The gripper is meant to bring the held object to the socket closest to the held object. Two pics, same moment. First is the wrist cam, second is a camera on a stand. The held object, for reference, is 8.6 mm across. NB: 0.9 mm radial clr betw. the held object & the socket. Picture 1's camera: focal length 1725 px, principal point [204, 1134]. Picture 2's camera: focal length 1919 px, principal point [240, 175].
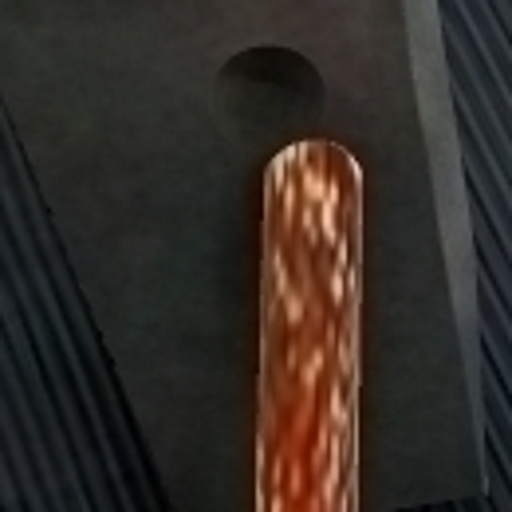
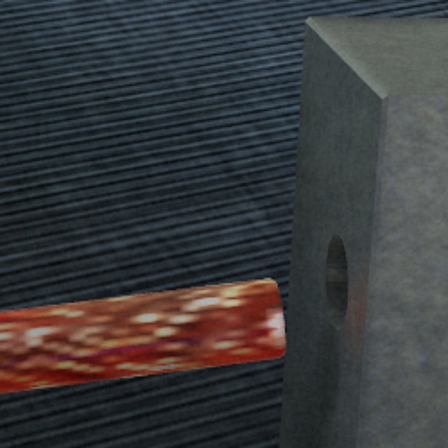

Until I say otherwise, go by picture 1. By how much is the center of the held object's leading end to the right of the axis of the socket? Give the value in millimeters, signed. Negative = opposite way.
+4
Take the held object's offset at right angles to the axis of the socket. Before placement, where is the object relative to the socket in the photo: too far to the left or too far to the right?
It's too far to the right.
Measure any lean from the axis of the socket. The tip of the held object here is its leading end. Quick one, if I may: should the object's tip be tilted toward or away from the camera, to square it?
Away
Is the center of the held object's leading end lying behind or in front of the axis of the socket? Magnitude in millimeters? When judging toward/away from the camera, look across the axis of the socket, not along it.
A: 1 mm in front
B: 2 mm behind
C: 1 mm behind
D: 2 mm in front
B
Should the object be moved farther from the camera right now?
No
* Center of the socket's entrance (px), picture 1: [267, 100]
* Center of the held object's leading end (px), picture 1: [312, 175]
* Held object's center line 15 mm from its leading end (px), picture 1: [310, 323]
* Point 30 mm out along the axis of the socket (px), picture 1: [266, 363]
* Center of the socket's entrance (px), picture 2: [336, 281]
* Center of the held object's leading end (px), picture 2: [279, 317]
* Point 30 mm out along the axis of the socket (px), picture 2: [62, 286]
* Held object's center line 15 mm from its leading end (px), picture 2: [140, 335]
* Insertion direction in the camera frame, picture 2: [0.98, -0.01, 0.19]
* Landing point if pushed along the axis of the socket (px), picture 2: [342, 316]
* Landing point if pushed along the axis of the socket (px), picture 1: [312, 117]
